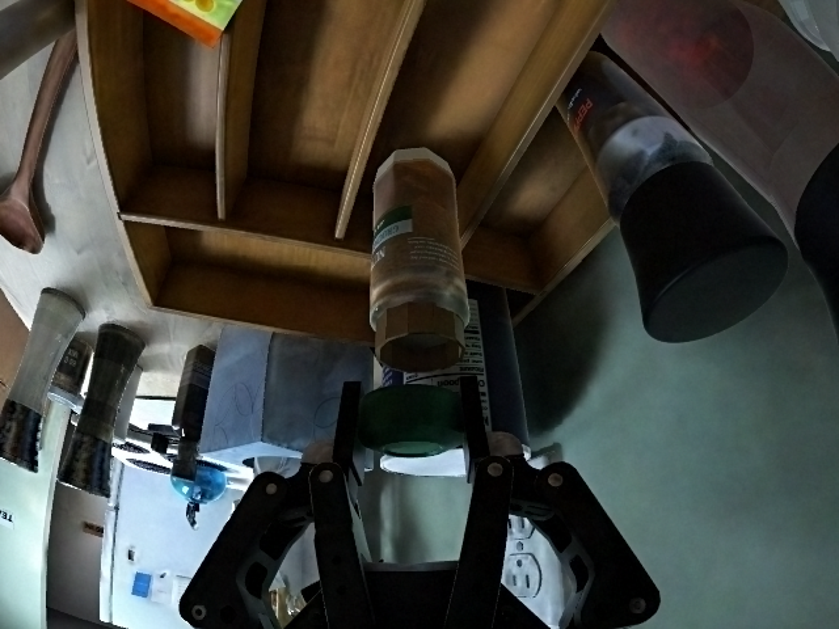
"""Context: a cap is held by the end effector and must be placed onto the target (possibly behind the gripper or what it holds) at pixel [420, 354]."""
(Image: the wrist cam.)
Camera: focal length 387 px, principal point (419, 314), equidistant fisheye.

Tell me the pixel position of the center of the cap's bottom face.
(411, 404)
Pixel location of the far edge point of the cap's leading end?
(412, 421)
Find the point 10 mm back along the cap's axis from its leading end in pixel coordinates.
(412, 428)
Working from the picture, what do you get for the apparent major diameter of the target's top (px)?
90
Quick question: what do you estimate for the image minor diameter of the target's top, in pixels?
41
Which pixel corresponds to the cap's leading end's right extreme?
(463, 403)
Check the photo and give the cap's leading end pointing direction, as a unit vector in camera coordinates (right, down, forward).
[-0.02, -0.82, 0.57]
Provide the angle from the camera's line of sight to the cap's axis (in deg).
68.9
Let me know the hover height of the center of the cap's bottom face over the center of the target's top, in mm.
16.7
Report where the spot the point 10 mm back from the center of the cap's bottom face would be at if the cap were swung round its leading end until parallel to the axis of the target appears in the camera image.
(412, 429)
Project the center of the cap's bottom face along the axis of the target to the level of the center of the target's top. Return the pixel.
(410, 366)
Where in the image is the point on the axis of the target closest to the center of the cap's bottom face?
(421, 395)
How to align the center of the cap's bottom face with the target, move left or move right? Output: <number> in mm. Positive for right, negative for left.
+3.8
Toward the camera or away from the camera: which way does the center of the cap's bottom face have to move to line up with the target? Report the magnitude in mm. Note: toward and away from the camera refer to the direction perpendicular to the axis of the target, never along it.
10.2 mm toward
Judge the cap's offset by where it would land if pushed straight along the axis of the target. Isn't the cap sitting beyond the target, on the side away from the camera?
Yes
